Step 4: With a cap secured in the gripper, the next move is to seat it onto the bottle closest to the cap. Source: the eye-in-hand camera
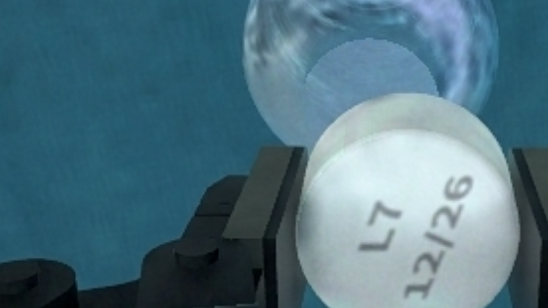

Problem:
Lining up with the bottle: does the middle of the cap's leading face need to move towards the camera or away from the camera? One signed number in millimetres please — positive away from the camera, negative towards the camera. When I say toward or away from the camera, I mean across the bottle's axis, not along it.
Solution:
-3
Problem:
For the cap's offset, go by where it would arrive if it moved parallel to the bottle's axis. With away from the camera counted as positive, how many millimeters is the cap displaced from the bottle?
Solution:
3 mm
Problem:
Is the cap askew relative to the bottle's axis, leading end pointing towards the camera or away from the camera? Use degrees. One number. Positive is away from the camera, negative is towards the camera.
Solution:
1
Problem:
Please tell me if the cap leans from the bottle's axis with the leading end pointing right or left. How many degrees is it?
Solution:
1° right
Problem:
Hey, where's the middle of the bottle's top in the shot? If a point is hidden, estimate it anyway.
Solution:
(370, 105)
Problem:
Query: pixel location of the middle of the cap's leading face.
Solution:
(407, 191)
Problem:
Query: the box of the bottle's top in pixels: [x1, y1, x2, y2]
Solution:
[302, 40, 438, 169]
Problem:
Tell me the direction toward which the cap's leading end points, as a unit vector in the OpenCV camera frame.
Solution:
[-0.04, -0.30, 0.95]
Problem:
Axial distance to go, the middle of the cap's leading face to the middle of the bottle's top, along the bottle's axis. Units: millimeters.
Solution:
35 mm
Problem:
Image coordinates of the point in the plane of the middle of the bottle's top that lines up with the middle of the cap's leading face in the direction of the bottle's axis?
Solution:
(400, 117)
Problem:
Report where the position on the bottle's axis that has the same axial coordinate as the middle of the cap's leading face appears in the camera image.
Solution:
(370, 176)
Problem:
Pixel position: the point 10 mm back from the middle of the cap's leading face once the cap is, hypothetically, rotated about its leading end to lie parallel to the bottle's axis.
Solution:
(410, 217)
